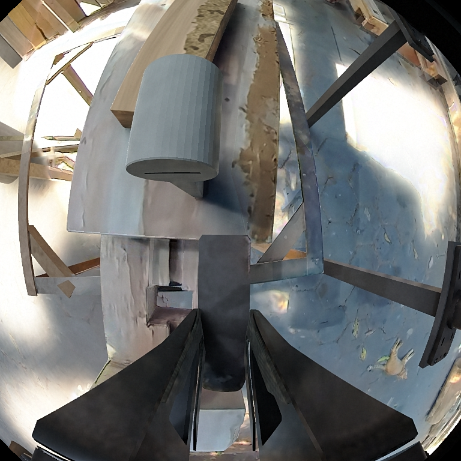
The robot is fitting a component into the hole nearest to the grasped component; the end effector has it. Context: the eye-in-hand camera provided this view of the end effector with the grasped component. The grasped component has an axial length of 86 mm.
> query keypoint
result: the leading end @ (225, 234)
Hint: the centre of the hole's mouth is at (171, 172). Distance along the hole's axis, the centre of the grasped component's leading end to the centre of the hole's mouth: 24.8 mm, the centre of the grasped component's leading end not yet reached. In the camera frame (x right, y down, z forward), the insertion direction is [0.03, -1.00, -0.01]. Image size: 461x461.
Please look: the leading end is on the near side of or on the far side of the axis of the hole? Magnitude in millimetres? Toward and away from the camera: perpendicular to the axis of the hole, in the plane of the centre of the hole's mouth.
far side, 5 mm
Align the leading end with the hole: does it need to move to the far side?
no
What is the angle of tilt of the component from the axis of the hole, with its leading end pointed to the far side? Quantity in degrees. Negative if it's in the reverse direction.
0
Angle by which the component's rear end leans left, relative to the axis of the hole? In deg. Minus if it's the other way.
-1
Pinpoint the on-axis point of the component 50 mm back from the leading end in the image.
(223, 339)
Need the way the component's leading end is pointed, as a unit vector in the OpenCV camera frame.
[0.02, -1.00, -0.01]
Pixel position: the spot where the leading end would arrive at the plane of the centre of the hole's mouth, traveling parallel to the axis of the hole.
(227, 178)
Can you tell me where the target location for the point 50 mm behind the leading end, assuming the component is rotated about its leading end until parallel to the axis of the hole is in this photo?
(222, 339)
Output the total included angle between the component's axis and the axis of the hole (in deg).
1 degree
